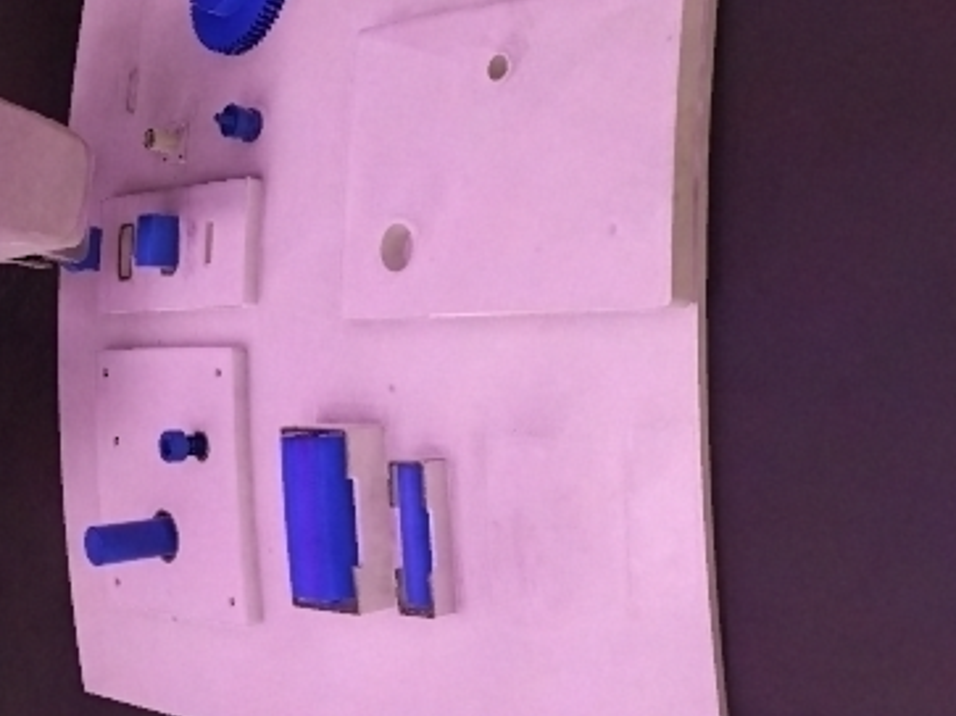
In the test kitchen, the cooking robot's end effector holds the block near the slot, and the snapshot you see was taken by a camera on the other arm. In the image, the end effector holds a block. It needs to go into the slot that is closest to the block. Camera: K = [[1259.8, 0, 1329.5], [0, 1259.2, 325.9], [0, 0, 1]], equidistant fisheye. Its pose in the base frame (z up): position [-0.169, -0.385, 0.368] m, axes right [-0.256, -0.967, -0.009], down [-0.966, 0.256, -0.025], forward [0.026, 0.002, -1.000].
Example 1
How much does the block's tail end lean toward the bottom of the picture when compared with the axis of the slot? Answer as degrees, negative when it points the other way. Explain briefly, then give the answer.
Leading end at (97, 250)
10 mm back along its center line: (80, 247)
If it were straight, that would be at (80, 248)
The difference has a component of 1.6 px toward the top of the picture
At about 2.45 px/mm, that's 1.6 / 2.45 = 0.7 mm
Its tail end leans asin(0.7 / 10) = 4° that way, so its leading end points toward the bottom of the picture
=> -4
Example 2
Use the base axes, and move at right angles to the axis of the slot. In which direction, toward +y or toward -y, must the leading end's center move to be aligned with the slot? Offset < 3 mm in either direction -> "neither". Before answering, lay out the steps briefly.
Move toward the bottom of the picture ≈ -0.5 mm, along [-0.94, 0.33, 0.00]
Move away from the viewer ≈ -0.1 mm, along [0.33, 0.94, 0.00]
y: -0.5 × 0.33 + -0.1 × 0.94 = -0.3 mm
=> neither
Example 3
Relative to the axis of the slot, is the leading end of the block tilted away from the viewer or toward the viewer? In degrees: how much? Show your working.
If it were straight, the block would be seen about 57° from end-on
It's seen about 59° from end-on
Its tail end leans 59 - 57 = 2° away from the viewer, so its leading end points toward the viewer
=> 2° toward
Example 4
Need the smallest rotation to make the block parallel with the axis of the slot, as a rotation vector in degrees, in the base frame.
[0, -4, 0]
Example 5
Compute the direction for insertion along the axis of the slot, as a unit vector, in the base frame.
[0.00, 0.00, -1.00]
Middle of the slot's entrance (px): (125, 252)
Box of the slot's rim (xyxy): [119, 226, 131, 276]
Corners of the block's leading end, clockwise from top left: (95, 230), (102, 228), (99, 271), (92, 272)
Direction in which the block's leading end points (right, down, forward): [0.03, 0.09, 1.00]
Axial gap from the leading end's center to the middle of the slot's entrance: 16.5 mm
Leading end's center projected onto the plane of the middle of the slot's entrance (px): (125, 253)
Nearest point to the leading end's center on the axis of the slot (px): (97, 249)
